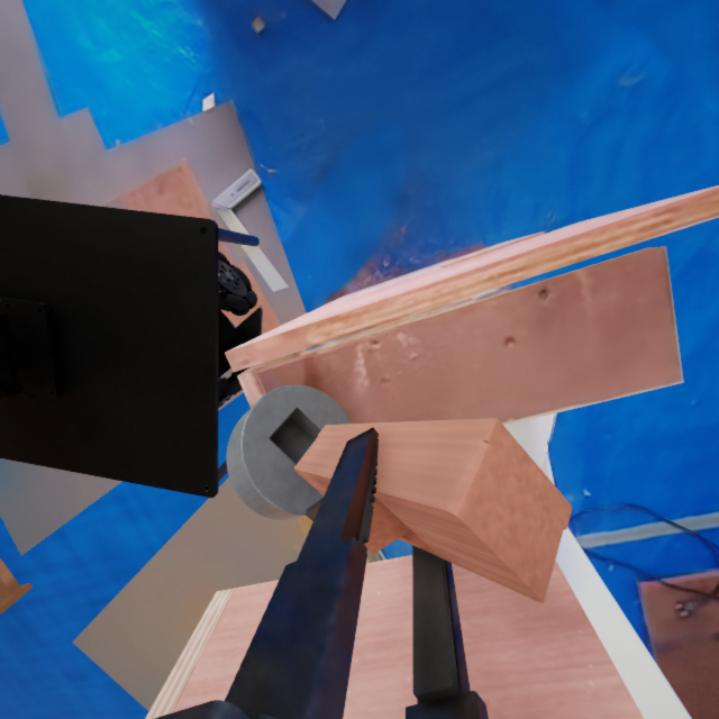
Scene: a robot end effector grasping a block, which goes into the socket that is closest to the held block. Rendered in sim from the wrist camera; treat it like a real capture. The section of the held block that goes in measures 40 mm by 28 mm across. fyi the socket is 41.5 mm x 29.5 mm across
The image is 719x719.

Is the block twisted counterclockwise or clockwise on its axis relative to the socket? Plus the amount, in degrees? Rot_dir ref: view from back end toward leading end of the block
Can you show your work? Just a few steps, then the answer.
Across its leading end, its midline runs from (319, 492) to (350, 447)
Matched to the socket, that would run from (318, 490) to (351, 449)
So it's rolled about 4° counterclockwise
=> Counterclockwise, 4°

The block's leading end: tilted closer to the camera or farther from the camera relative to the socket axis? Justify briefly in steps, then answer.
Leading end at (335, 469)
50 mm back along its center line: (390, 481)
If it were straight, that would be at (395, 444)
The difference has a component of 17.4 px closer to the camera
At about 1.79 px/mm, that's 17.4 / 1.79 = 9.7 mm
Its back end leans asin(9.7 / 50) = 11° that way, so its leading end points farther from the camera
=> Farther

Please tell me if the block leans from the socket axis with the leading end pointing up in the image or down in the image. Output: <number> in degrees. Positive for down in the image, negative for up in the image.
-13

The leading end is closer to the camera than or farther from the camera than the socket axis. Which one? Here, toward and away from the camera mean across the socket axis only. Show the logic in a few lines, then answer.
Leading end at (335, 469), socket at (306, 444)
Gap along the axis ≈ 35.8 mm
Pushed straight in, it lands at (305, 481)
Its miss has a component of 16.5 px closer to the camera
Scale that way ≈ 1.44 px/mm
Offset = 16.5 / 1.44 = 11.5 mm
=> Closer

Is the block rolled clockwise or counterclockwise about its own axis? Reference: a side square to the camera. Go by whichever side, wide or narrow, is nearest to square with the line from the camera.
Clockwise

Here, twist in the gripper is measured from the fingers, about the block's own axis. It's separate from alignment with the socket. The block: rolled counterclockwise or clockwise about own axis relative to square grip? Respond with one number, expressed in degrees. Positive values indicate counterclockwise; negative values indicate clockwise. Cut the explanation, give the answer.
10

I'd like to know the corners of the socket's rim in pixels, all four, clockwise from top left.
(297, 406), (340, 449), (317, 484), (268, 438)

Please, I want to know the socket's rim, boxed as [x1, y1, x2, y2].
[268, 406, 340, 484]

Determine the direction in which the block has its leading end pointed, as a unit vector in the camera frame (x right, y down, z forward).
[-0.51, 0.18, 0.84]
